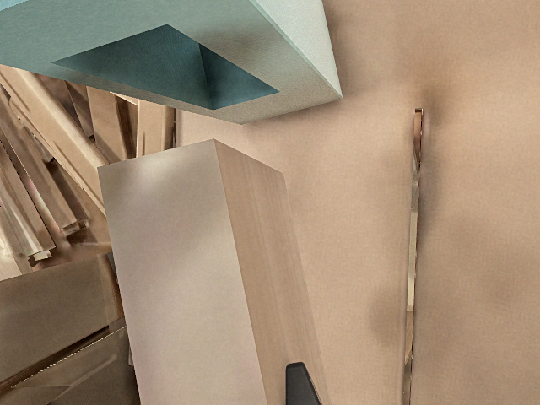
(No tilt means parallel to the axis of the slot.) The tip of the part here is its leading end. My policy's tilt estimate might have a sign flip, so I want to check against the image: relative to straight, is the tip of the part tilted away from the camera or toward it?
The tip is tilted away from the camera.
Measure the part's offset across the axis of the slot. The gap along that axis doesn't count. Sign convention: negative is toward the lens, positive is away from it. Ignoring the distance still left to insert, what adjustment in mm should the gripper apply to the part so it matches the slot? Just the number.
-3.6
